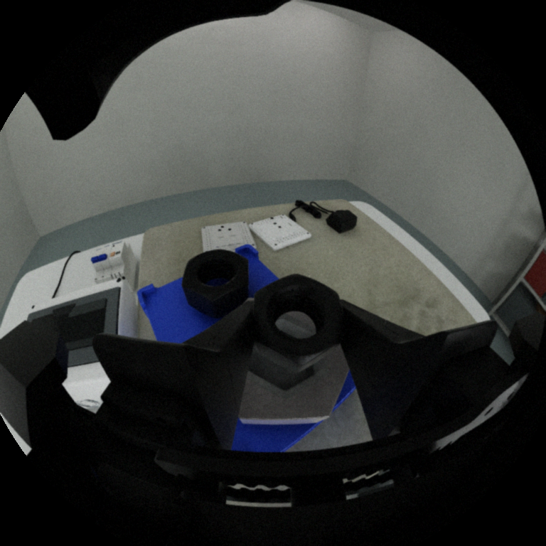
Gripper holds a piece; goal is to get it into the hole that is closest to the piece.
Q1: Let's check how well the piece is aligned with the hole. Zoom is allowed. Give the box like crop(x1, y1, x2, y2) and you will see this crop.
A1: crop(200, 260, 360, 420)
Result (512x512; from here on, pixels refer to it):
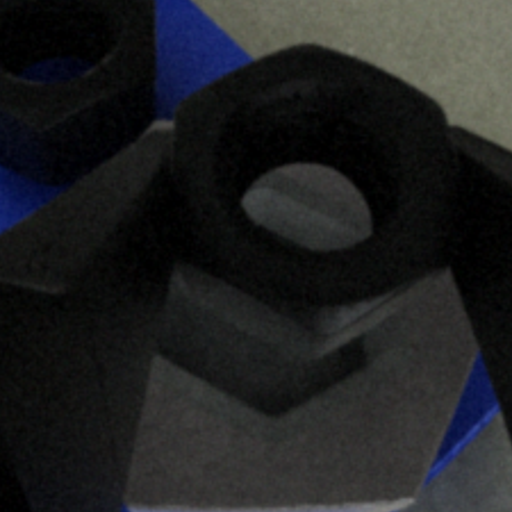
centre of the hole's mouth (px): (268, 293)
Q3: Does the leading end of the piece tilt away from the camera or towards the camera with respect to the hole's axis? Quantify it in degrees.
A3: away, 11°
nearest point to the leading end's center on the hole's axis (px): (281, 248)
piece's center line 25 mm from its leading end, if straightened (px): (327, 147)
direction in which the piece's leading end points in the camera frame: [0.00, 0.58, 0.81]
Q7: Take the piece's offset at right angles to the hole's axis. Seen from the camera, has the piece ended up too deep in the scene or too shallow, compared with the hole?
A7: Too deep
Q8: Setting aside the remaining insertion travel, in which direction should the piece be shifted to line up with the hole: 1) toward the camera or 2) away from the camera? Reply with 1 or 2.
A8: 1
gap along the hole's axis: 18.9 mm
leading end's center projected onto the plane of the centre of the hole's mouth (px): (287, 278)
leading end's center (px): (302, 231)
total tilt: 11°
